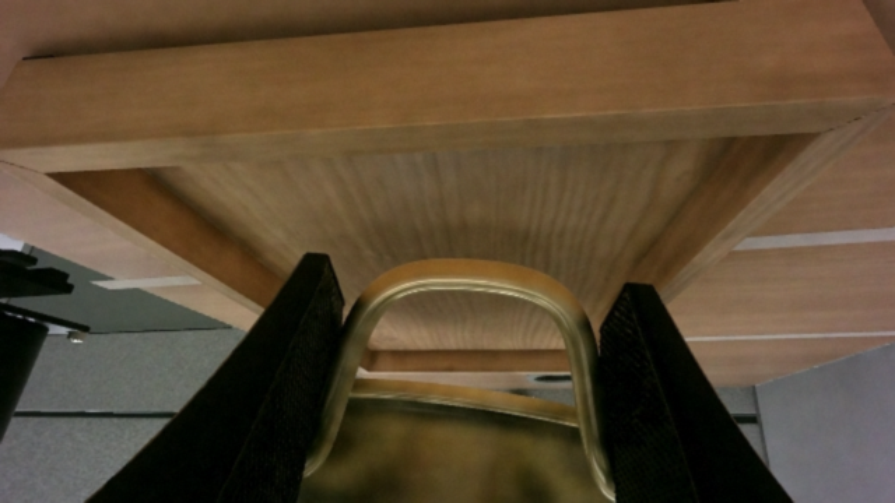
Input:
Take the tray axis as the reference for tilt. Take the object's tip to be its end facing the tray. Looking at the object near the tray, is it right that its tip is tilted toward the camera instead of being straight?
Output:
No
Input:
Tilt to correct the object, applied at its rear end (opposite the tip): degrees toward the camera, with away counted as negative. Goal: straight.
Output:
-10°
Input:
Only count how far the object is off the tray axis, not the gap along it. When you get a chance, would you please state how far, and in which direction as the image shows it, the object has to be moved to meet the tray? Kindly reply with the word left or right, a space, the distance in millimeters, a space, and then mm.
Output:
left 1 mm
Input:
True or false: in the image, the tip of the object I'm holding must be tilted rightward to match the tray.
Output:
False
